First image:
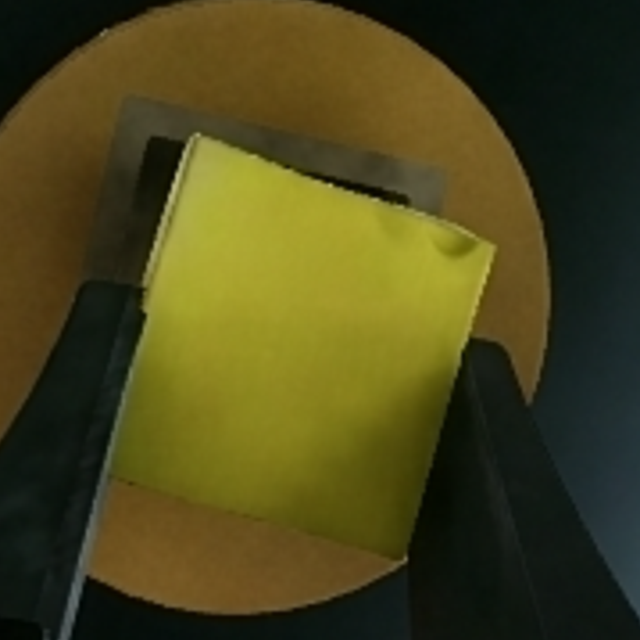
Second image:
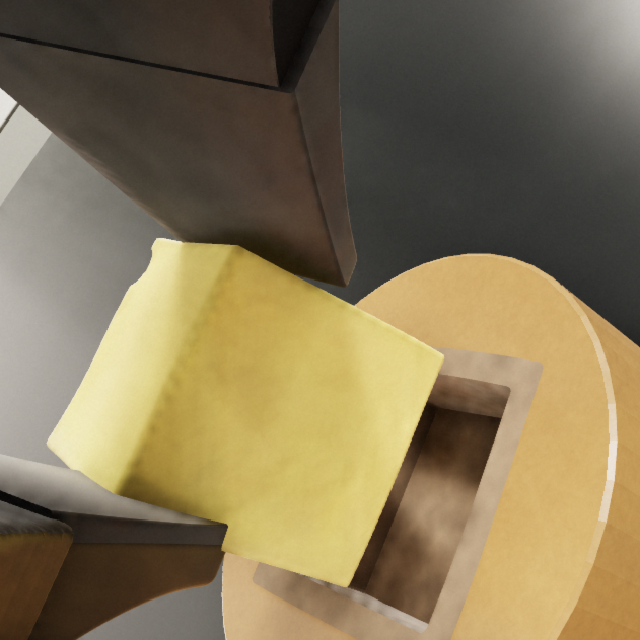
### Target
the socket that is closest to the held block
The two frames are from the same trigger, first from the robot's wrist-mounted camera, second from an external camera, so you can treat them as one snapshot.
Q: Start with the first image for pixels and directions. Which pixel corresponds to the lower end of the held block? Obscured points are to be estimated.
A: [273, 316]
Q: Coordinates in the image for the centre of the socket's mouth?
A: [251, 303]
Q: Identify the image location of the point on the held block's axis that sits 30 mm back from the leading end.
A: [294, 347]
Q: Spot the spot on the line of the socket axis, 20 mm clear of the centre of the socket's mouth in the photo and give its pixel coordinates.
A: [261, 339]
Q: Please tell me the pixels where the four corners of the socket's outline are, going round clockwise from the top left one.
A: [146, 134], [414, 190], [355, 469], [83, 419]
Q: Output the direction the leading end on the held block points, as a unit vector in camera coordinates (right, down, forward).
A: [-0.12, 0.14, 0.98]
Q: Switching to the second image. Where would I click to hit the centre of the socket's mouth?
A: [388, 479]
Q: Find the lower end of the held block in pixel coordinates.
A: [341, 443]
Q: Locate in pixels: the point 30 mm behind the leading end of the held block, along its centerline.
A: [162, 366]
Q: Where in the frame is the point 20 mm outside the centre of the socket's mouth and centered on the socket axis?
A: [292, 434]
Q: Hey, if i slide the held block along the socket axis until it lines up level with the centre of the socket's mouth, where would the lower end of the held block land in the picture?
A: [389, 466]
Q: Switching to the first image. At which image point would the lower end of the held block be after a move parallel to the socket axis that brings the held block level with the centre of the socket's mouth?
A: [268, 298]
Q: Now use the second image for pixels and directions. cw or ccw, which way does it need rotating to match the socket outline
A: ccw
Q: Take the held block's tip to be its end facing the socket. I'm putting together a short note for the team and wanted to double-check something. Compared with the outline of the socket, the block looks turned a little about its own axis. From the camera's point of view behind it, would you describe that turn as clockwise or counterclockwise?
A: Clockwise
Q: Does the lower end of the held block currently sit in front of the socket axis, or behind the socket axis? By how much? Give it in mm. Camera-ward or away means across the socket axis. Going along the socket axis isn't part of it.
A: behind, 1.2 mm
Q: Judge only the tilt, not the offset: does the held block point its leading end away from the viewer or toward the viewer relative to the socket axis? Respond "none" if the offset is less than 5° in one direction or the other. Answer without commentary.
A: toward
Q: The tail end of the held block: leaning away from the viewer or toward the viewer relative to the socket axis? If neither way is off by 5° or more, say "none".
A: away
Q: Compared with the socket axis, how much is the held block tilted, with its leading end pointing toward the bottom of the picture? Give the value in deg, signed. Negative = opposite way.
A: -2
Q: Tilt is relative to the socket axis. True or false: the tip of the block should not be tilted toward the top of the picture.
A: True
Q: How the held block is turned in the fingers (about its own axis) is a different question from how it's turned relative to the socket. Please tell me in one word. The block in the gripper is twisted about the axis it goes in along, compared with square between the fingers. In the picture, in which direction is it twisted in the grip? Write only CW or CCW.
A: CW
